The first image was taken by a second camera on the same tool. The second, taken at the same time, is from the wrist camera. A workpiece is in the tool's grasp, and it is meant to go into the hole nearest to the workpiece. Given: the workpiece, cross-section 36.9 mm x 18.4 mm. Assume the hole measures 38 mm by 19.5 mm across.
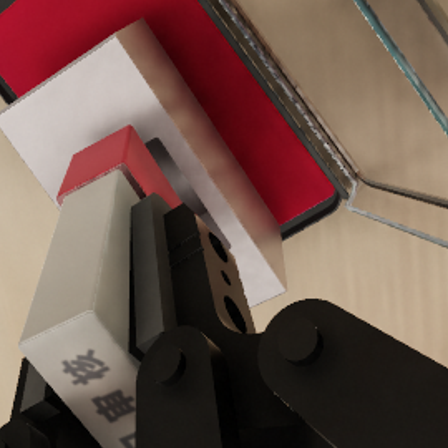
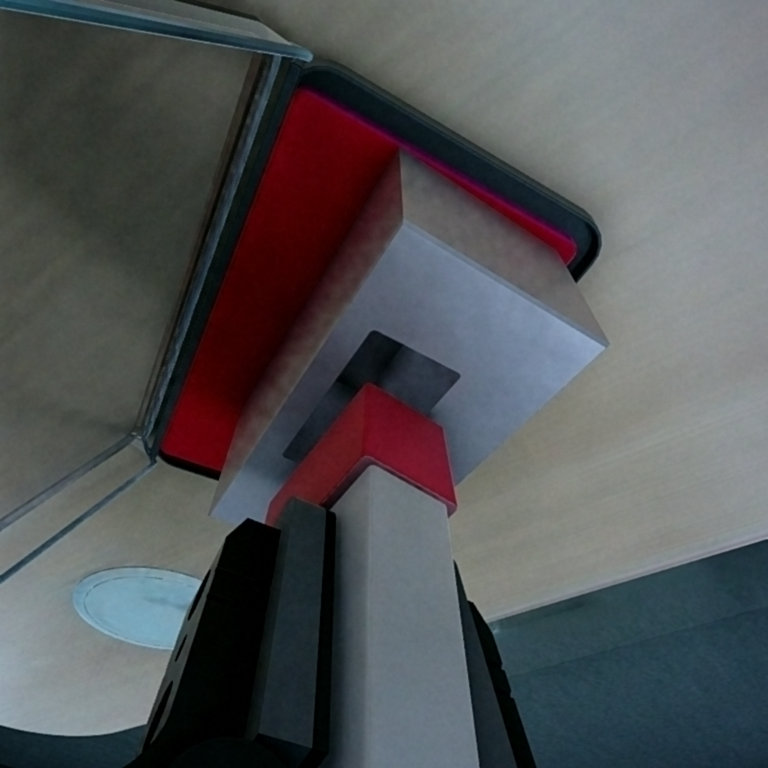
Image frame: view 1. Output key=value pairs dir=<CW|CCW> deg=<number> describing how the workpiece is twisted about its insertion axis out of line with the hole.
dir=CW deg=4

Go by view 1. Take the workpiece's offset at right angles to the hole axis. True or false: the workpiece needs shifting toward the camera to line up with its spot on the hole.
False

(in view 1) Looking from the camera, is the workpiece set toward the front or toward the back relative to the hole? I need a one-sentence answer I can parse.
It is set toward the front.

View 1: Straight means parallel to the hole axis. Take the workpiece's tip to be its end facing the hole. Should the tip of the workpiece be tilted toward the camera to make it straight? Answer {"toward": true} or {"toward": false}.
{"toward": false}

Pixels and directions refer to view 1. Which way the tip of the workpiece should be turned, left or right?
It should be turned to the right.

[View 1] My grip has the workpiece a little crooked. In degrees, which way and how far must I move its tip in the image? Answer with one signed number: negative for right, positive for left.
-9°

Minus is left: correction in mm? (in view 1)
8.8 mm

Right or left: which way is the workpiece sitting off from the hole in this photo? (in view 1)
left

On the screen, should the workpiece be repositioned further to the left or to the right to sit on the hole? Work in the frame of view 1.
It should be repositioned further to the right.

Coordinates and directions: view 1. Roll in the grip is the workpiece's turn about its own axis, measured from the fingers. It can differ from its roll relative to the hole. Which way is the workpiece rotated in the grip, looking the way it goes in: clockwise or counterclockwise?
clockwise

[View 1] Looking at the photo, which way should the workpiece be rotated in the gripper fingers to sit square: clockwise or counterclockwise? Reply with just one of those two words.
counterclockwise

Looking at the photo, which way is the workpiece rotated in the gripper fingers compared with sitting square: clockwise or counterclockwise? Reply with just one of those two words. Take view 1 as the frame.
clockwise
